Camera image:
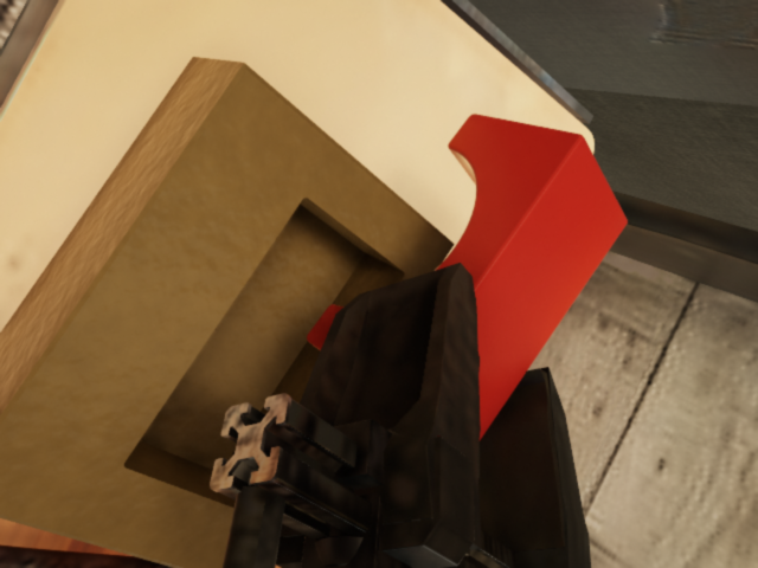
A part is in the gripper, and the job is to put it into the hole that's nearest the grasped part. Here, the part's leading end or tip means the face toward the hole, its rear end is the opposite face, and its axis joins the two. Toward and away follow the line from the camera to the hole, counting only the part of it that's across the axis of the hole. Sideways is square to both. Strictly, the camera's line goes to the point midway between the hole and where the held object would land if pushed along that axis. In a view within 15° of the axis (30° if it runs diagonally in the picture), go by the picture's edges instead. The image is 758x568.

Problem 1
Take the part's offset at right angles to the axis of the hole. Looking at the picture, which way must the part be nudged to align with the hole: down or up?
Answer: Down

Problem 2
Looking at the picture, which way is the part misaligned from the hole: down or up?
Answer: Up

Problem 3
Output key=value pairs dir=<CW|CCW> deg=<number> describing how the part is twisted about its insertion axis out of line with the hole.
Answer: dir=CW deg=5.0

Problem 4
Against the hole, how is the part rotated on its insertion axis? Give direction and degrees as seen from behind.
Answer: Clockwise 5.0°

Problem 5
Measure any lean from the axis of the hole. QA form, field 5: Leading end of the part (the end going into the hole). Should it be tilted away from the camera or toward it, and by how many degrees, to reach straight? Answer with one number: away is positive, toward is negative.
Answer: 6.6°

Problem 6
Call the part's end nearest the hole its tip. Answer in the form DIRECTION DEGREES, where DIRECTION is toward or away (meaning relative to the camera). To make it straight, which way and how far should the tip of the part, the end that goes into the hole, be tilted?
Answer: away 6.6

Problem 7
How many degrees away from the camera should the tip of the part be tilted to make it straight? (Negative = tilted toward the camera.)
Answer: 6.6°

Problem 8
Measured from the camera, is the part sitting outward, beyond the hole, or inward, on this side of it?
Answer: Outward
